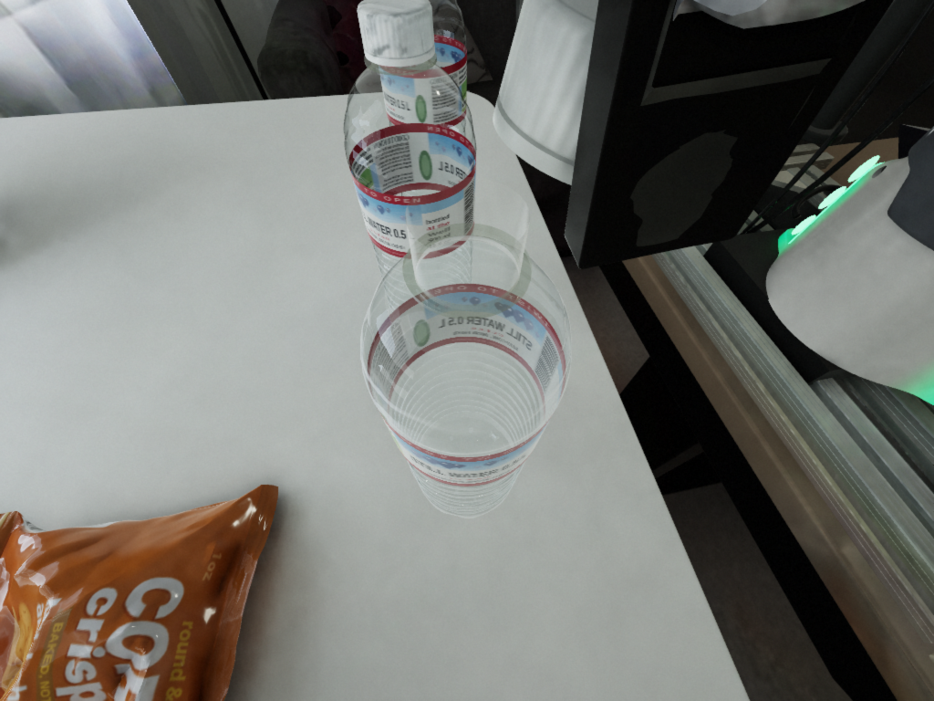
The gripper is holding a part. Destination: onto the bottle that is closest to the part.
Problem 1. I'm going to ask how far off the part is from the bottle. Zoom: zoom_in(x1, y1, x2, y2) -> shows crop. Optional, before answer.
zoom_in(300, 0, 880, 580)
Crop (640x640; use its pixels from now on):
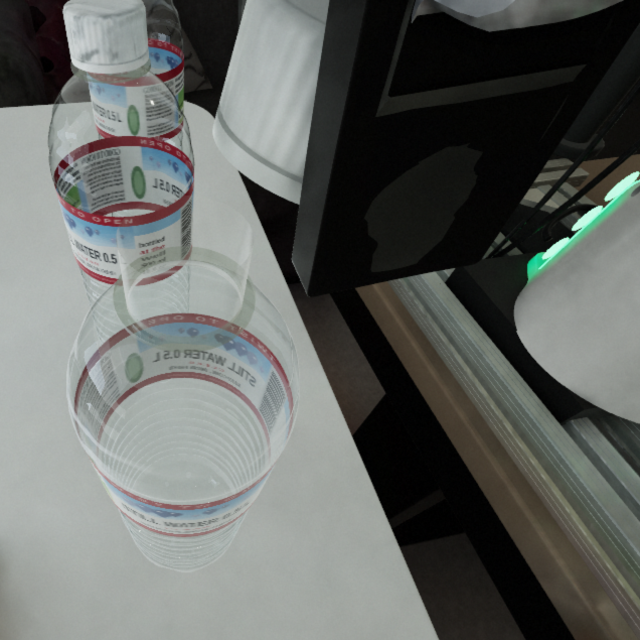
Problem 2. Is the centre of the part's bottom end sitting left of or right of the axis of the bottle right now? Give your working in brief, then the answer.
Leading end at x=311, y=156, bottle at x=184, y=291
Gap along the axis ≈ 29.3 mm
Pushed straight on, it lands at x=270, y=307
Its miss has a component of 87.4 px right
Scale that way ≈ 4.92 px/mm
Offset = 87.4 / 4.92 = 17.8 mm
So: Right
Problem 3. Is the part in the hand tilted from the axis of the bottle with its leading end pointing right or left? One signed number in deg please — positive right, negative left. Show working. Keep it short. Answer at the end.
Leading end at x=311, y=156
10 mm back along its center line: x=351, y=68
If it were straight, that would be at x=335, y=67
The difference has a component of 17.4 px right
At about 8.75 px/mm, that's 17.4 / 8.75 = 2.0 mm
Its back end leans asin(2.0 / 10) = 12° that way, so its leading end points left
So: -12
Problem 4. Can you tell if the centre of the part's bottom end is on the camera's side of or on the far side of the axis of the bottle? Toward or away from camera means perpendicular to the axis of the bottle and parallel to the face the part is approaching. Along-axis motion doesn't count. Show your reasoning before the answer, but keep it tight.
Leading end at x=311, y=156, bottle at x=184, y=291
Gap along the axis ≈ 29.3 mm
Pushed straight on, it lands at x=270, y=307
Its miss has a component of 6.3 px towards the camera
Scale that way ≈ 3.53 px/mm
Offset = 6.3 / 3.53 = 1.8 mm
So: Camera's side
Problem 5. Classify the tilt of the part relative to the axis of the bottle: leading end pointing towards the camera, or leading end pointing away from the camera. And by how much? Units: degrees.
Towards, 4°
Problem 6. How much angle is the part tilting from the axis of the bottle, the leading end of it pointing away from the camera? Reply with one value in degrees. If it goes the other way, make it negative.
-4
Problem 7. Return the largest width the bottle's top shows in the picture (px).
144 px
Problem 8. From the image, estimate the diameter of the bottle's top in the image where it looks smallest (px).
103 px
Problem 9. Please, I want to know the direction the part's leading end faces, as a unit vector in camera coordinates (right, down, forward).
[-0.21, 0.56, 0.80]
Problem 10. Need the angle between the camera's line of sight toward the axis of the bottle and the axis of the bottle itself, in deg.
46°
